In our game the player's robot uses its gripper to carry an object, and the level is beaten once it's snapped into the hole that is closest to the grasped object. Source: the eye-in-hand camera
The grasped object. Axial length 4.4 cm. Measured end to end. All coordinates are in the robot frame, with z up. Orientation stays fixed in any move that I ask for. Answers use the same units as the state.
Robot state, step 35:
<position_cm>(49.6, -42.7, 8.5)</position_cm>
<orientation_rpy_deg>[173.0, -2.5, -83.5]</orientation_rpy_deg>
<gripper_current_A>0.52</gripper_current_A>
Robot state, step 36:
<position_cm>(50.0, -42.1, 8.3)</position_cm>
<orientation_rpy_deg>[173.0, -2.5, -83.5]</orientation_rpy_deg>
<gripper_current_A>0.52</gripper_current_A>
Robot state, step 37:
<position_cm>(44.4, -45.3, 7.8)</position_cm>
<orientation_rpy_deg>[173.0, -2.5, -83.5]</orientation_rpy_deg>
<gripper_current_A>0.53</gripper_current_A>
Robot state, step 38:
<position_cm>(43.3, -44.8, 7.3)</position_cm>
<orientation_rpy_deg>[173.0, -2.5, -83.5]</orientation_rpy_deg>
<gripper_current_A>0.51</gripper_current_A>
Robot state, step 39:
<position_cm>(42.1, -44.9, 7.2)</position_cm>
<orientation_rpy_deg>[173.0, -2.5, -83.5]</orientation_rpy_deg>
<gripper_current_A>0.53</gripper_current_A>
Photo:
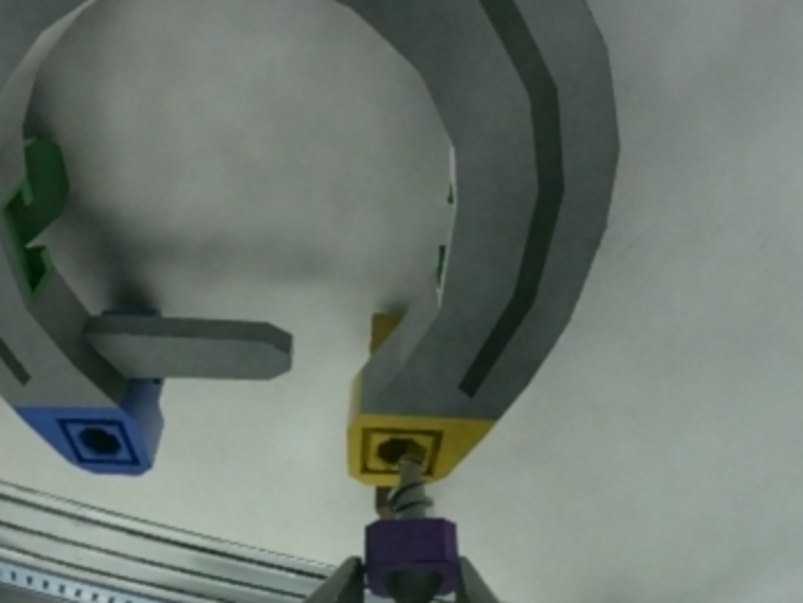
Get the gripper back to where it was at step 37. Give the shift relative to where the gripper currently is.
(2.3, -0.4, 0.6)

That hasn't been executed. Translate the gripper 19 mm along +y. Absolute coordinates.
(42.1, -43.0, 7.2)

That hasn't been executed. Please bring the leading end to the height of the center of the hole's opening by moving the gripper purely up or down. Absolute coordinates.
(42.1, -44.9, 7.0)
